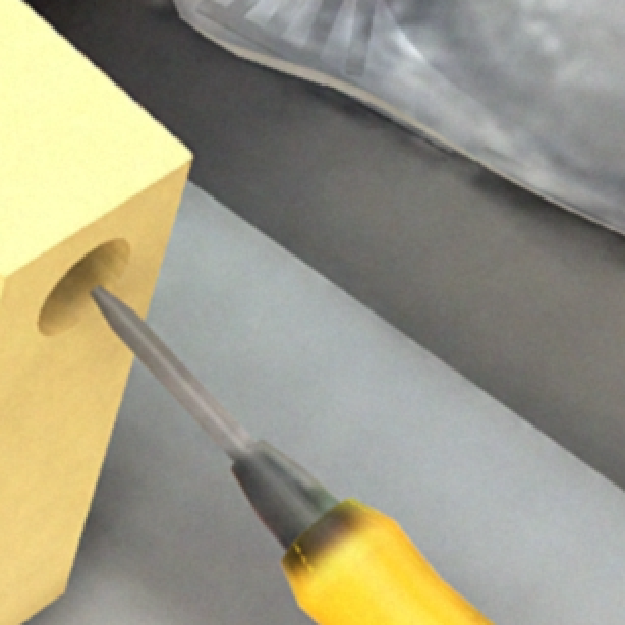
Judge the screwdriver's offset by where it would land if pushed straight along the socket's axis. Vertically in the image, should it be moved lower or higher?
Lower
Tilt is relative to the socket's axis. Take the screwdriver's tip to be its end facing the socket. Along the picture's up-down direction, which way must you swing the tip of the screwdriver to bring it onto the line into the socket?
Downward
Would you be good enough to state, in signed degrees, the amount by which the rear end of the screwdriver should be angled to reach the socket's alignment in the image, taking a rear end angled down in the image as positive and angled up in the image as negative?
-4°
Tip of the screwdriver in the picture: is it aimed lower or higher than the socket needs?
higher
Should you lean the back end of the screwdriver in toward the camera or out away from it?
toward
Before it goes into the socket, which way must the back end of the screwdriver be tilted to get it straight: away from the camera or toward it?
The back end must be tilted 5° toward the camera.
